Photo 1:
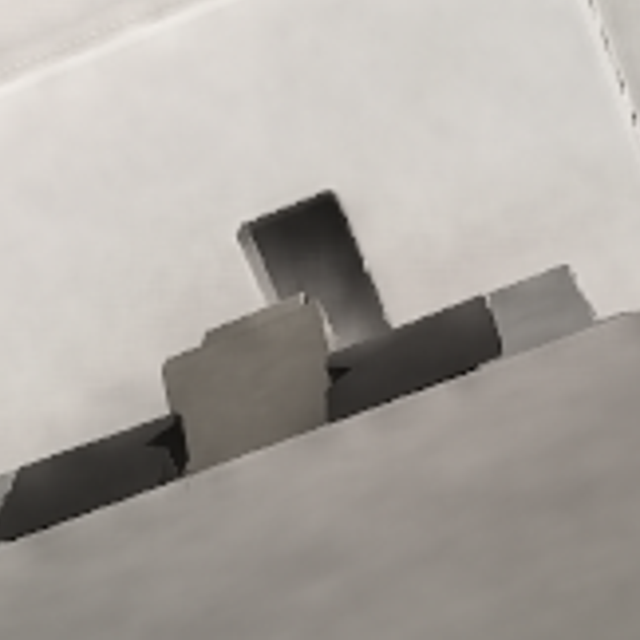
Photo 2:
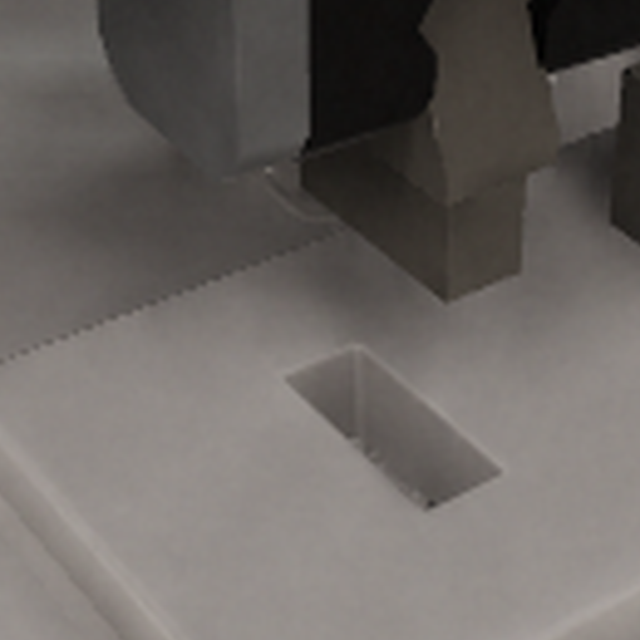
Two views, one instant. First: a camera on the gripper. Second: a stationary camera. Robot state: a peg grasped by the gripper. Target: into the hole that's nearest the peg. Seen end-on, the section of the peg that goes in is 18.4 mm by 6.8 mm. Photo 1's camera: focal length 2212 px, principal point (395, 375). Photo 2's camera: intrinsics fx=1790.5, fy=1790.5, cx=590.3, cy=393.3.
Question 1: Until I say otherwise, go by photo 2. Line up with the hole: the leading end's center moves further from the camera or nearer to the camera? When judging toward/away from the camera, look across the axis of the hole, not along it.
nearer
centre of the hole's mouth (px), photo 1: (336, 334)
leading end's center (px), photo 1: (309, 441)
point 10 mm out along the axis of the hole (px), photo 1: (339, 371)
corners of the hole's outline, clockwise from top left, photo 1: (233, 229), (333, 188), (436, 437), (338, 476)
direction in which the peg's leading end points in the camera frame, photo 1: [-0.04, -0.26, 0.96]
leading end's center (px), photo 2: (407, 228)
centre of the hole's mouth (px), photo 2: (390, 421)
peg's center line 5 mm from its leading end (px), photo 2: (408, 170)
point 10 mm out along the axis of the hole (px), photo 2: (390, 319)
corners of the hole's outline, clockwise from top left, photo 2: (280, 375), (358, 341), (505, 470), (425, 510)
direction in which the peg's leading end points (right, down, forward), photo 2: [-0.08, 0.77, 0.63]
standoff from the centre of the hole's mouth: 16 mm
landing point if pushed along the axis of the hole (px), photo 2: (406, 393)
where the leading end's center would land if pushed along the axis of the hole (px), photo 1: (307, 376)
